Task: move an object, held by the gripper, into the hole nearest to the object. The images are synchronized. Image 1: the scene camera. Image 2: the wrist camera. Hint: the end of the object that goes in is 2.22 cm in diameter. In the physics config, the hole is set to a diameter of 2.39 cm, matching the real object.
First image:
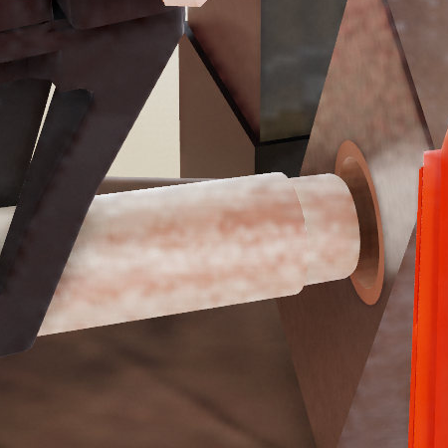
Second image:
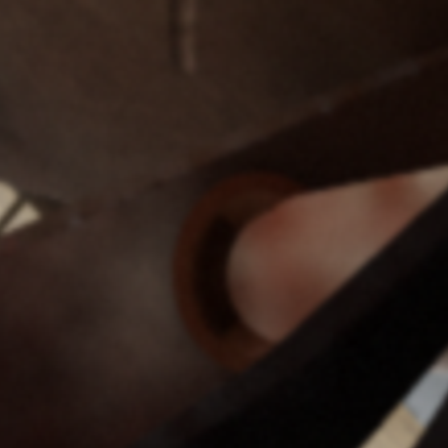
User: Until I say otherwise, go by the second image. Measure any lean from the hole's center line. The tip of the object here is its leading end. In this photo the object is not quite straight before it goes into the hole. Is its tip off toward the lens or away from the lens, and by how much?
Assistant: Away from the lens, 4°
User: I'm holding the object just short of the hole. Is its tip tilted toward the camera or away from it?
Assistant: Away from the camera.
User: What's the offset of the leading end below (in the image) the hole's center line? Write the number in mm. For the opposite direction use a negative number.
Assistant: 0.2
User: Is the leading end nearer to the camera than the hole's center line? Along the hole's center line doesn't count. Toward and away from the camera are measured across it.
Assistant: no
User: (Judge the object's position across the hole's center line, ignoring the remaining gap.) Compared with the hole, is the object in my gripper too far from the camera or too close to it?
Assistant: It's too far from the camera.
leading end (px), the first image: (341, 225)
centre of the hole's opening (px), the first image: (358, 222)
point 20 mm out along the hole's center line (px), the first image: (251, 238)
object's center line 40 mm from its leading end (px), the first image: (129, 256)
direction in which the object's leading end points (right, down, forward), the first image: [0.93, -0.14, 0.34]
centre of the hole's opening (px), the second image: (264, 274)
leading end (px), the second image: (284, 275)
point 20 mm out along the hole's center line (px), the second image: (341, 273)
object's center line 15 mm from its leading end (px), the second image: (335, 274)
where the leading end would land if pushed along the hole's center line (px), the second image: (275, 275)
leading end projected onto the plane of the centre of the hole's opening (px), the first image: (356, 223)
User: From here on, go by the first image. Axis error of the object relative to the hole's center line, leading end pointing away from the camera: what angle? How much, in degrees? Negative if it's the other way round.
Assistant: 4
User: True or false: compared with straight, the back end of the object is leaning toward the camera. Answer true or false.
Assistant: true
